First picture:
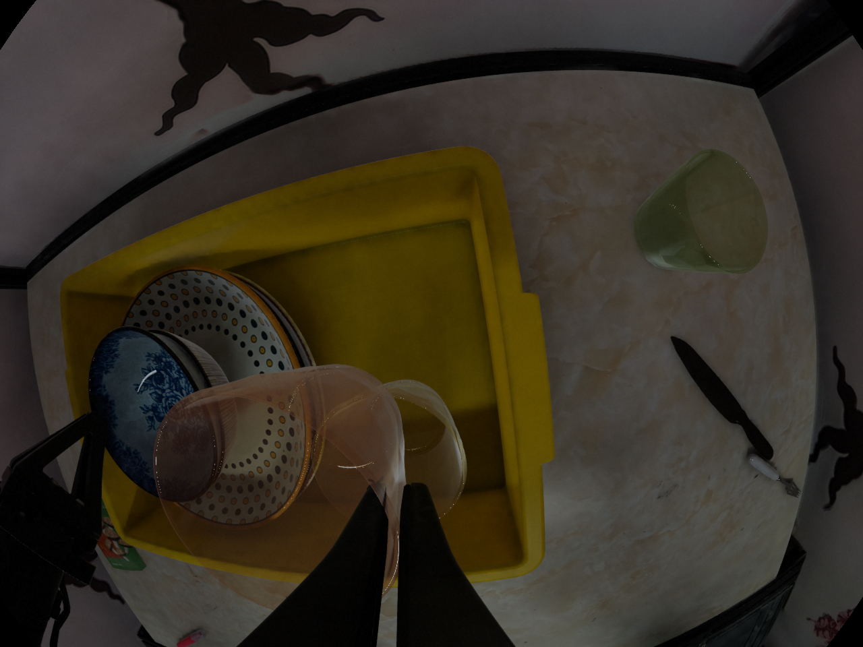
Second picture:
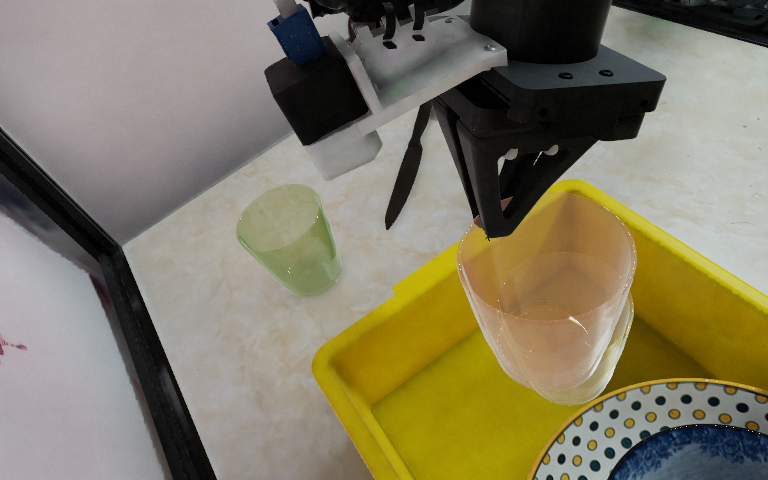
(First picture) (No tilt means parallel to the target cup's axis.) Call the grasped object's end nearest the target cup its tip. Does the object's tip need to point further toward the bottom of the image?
Yes
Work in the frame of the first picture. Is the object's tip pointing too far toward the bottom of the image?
No
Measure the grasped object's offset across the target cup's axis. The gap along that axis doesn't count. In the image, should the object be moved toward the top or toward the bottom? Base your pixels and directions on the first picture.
Bottom
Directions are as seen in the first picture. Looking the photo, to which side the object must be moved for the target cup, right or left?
Right
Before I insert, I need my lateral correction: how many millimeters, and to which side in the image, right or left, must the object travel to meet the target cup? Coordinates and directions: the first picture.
21.4 mm, right
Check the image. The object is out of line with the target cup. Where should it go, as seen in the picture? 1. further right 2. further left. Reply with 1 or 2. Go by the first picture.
1
